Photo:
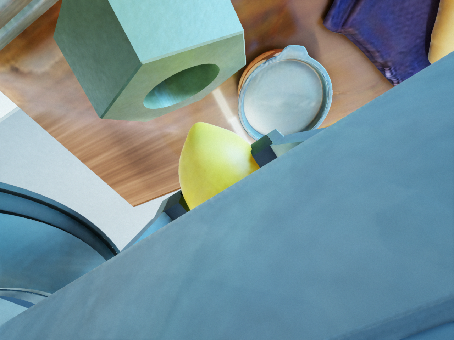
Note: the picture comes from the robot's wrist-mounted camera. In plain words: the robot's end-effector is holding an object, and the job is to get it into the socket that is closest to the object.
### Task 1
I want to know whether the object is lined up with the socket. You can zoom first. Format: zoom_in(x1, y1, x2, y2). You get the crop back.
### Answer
zoom_in(90, 20, 280, 210)
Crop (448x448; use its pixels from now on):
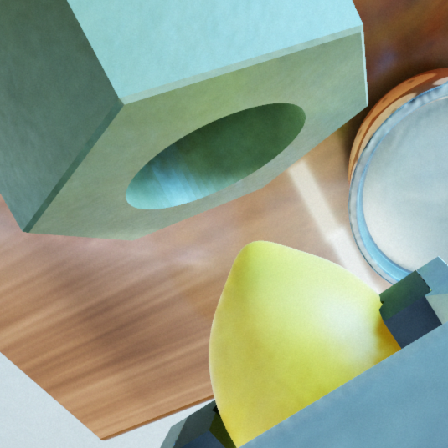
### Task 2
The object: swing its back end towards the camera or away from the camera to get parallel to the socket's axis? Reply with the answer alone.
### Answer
away
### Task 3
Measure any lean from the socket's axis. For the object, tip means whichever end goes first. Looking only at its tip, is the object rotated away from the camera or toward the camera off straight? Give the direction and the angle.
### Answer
Away from the camera, 2°
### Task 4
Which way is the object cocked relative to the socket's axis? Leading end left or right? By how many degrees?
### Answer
1° right
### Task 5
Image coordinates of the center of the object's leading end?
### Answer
x=249, y=243
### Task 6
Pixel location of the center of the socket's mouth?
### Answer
x=218, y=161
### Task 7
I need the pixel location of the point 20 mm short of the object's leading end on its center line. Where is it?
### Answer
x=294, y=333
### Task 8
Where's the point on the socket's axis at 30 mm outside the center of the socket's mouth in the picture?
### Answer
x=289, y=299
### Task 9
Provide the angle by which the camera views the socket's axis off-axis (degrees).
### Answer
73
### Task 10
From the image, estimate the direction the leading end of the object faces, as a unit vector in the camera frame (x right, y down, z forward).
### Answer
[-0.44, -0.89, -0.08]
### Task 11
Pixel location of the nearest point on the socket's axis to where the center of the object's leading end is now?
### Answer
x=258, y=239
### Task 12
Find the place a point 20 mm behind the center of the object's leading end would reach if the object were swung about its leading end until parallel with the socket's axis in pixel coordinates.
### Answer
x=295, y=332
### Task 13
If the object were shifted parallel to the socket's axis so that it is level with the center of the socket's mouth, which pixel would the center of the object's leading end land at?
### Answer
x=209, y=166
